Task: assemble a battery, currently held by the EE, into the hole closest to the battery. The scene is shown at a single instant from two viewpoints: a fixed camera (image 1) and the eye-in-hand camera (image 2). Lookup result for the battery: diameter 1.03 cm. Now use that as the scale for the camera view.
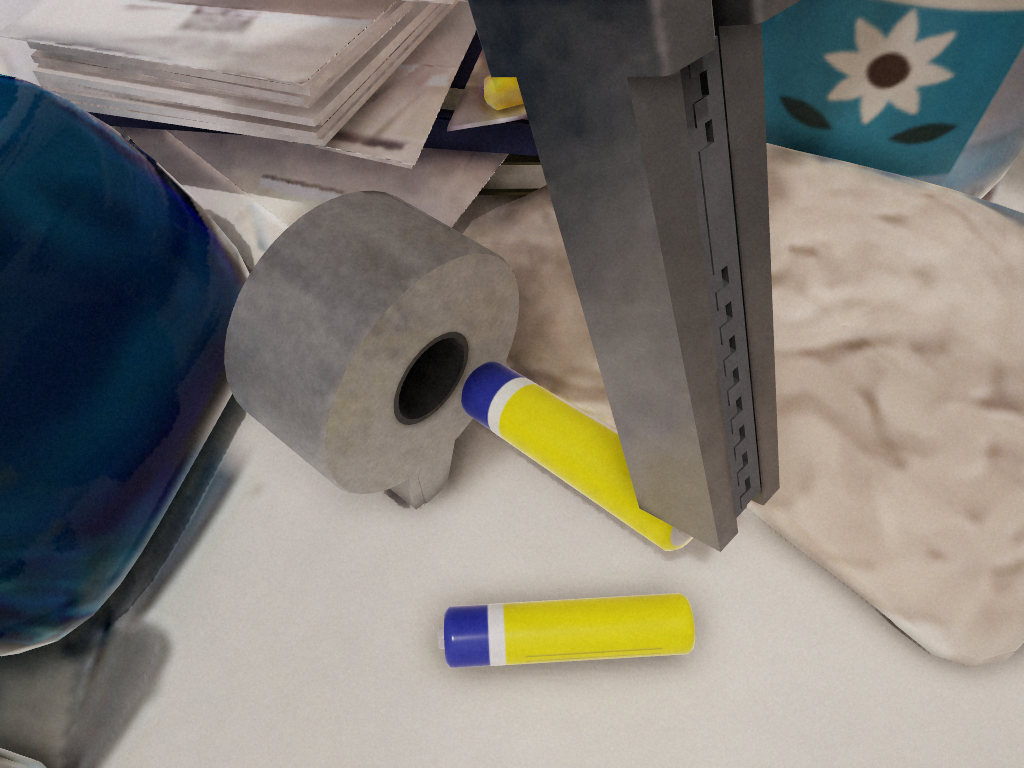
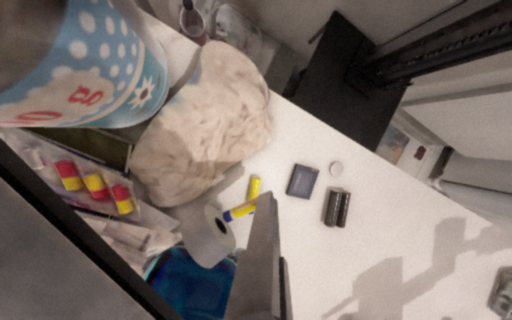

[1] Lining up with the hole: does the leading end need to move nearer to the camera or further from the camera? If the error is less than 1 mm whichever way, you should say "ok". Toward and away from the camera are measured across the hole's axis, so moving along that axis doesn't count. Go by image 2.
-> further
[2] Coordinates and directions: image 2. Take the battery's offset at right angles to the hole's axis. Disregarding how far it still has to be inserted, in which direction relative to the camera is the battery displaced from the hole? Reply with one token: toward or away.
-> toward
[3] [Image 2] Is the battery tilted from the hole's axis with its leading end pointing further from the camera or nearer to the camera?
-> further
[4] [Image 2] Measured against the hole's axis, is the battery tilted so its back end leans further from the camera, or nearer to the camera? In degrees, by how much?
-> nearer, 10°
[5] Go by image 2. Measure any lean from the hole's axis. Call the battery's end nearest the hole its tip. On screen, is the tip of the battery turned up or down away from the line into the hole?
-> up
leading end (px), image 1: [477, 384]
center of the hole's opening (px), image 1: [432, 379]
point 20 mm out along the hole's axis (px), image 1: [523, 442]
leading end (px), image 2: [224, 218]
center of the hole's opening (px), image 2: [220, 225]
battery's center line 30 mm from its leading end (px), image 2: [252, 204]
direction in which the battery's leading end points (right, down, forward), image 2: [-0.89, 0.44, 0.13]
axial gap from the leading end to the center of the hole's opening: 6.7 mm
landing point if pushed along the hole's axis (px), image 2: [218, 222]
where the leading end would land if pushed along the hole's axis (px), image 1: [448, 364]
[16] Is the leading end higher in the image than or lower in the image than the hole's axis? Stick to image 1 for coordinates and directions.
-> higher
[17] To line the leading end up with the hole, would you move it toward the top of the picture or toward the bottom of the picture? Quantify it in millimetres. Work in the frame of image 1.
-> down, 3.6 mm
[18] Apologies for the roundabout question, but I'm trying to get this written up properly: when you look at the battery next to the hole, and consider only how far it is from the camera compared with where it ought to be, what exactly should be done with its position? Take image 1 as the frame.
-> Move it closer to the camera
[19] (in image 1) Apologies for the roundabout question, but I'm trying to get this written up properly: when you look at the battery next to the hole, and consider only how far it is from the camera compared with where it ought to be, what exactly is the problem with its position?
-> It's too far from the camera
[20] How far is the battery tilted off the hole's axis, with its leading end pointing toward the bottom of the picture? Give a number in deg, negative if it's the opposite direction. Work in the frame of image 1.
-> 1
